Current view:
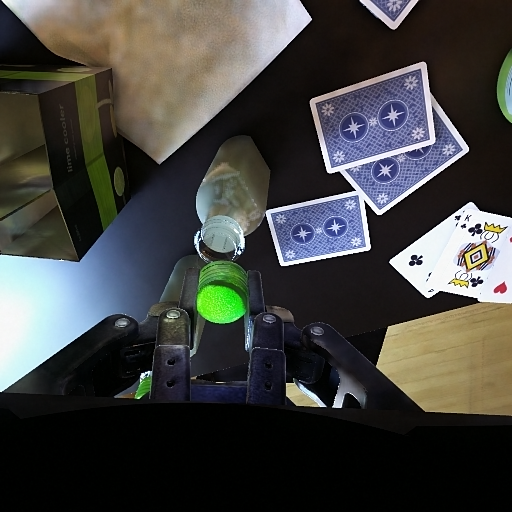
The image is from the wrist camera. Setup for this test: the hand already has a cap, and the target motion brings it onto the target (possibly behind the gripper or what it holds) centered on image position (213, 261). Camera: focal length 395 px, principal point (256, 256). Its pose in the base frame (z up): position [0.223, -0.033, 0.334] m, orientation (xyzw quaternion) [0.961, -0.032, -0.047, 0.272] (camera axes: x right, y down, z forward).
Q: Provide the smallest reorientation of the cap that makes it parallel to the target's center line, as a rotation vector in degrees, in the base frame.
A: [2, -7, 0]

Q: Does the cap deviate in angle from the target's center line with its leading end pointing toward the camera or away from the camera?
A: away

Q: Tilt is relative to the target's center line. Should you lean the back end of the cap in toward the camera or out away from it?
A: away

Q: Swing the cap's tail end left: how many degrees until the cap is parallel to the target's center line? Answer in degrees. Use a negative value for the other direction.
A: 6
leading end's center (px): (222, 282)
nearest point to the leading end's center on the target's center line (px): (208, 278)

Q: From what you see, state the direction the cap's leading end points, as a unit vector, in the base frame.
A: [-0.13, -0.03, -0.99]

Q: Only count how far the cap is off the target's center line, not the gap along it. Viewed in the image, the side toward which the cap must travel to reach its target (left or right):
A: Left

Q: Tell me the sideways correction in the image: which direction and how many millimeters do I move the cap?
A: Left, 7.4 mm
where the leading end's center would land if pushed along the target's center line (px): (226, 266)

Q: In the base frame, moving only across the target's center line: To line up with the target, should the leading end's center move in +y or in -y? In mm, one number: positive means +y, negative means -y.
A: 2.8
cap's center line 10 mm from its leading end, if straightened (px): (219, 294)
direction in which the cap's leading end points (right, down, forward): [-0.05, -0.49, 0.87]
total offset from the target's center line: 7.4 mm
